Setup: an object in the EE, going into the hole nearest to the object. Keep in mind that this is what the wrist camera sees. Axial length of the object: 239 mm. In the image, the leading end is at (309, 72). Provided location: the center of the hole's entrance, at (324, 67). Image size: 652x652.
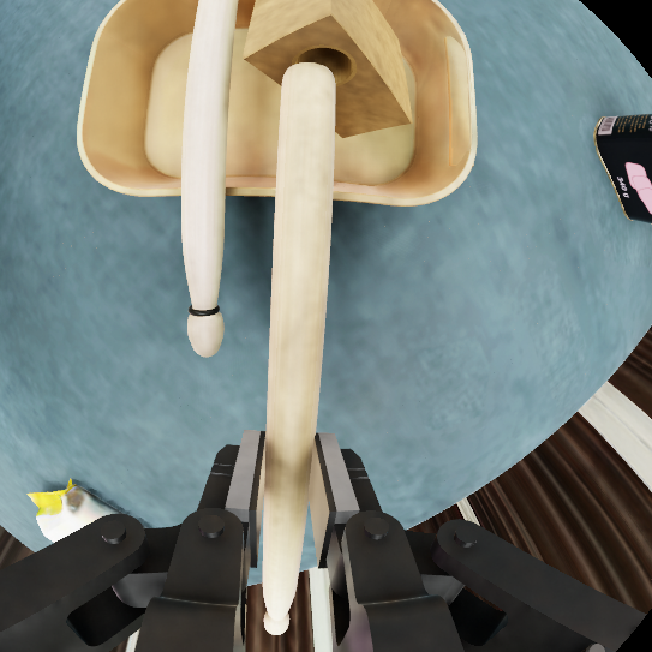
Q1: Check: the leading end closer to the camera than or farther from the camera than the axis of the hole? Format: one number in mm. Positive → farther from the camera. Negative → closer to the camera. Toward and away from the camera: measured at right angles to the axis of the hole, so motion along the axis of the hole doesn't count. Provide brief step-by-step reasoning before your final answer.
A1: Leading end at (309, 72), hole at (324, 67)
Gap along the axis ≈ 3.4 mm
Pushed straight in, it lands at (309, 65)
Its miss has a component of 1.6 px closer to the camera
Scale that way ≈ 2.12 px/mm
Offset = 1.6 / 2.12 = 0.8 mm
=> -0.8
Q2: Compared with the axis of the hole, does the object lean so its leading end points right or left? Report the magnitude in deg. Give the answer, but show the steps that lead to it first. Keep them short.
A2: Leading end at (309, 72)
50 mm back along its center line: (301, 224)
If it were straight, that would be at (302, 218)
The difference has a component of 1.7 px left
At about 3.97 px/mm, that's 1.7 / 3.97 = 0.4 mm
Its back end leans asin(0.4 / 50) = 0° that way
=> 0 degrees
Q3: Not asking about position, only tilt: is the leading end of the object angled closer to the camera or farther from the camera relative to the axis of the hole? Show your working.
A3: If it were straight, the object would be seen about 44° from end-on
It's seen about 52° from end-on
Its back end leans 52 - 44 = 8° farther from the camera, so its leading end points closer to the camera
=> closer
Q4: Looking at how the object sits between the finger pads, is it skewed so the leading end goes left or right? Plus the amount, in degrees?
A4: 0 degrees
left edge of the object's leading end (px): (285, 71)
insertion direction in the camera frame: [0.05, -1.00, -0.08]
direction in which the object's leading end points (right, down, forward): [0.05, -0.97, -0.22]
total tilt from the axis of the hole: 8 degrees
